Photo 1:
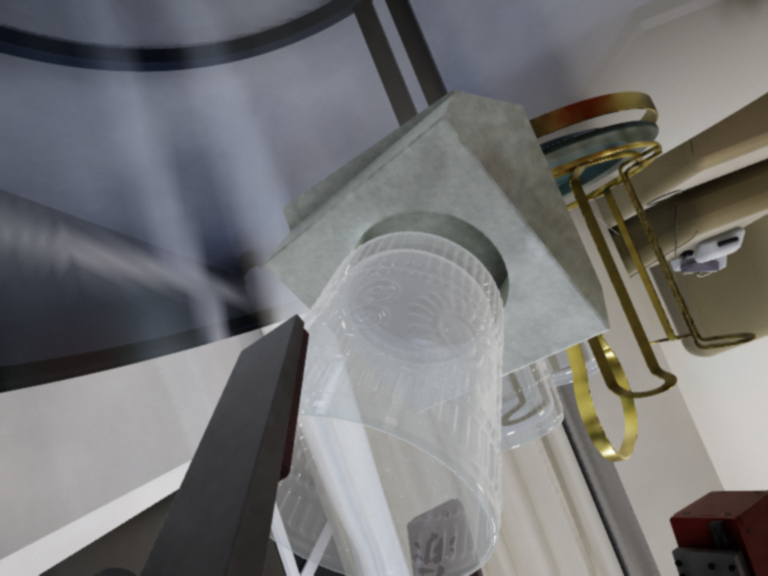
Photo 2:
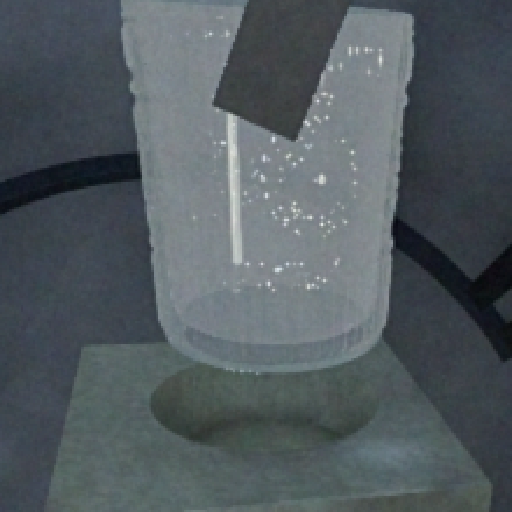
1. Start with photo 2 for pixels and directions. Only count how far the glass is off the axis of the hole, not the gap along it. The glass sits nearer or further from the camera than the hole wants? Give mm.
Further, 4.1 mm.
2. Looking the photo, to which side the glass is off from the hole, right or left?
Right
